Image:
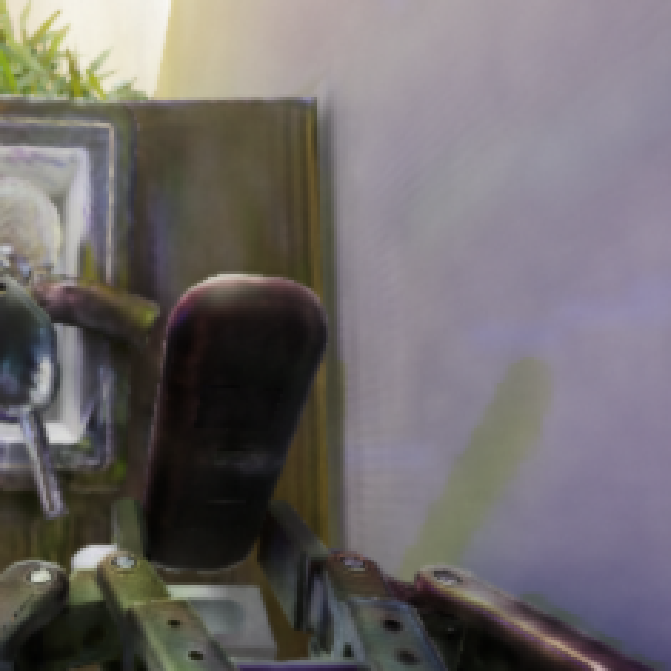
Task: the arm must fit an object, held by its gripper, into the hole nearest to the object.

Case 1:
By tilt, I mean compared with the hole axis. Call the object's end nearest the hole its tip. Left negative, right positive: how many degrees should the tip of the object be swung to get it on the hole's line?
2°
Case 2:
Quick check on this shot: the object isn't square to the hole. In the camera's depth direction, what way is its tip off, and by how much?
Away from the camera, 8°
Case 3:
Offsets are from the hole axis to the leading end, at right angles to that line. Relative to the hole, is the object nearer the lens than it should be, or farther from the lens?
Farther
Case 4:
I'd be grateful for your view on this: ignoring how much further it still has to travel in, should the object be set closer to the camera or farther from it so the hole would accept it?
closer
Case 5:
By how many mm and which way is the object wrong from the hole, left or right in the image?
3 mm left
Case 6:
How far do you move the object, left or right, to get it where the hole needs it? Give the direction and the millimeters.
3 mm right
